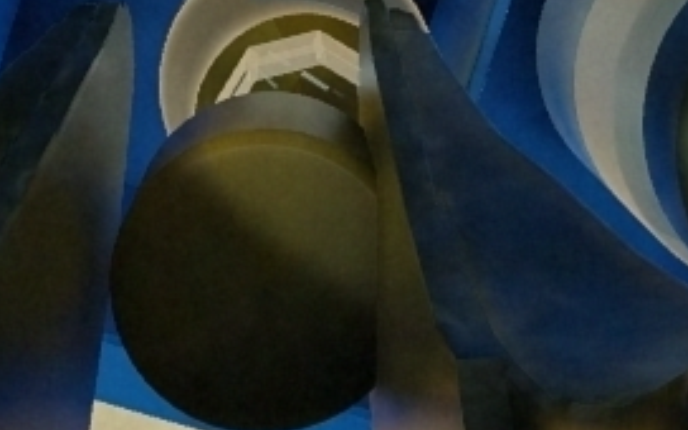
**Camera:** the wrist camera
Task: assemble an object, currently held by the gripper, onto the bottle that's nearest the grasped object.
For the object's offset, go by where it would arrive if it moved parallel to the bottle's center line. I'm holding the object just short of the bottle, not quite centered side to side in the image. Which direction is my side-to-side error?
Leftward.
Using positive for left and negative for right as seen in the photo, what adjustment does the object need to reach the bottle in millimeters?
-3.9 mm
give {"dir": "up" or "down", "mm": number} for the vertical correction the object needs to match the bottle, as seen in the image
{"dir": "up", "mm": 6.5}
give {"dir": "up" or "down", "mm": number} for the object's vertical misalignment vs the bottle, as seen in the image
{"dir": "down", "mm": 6.5}
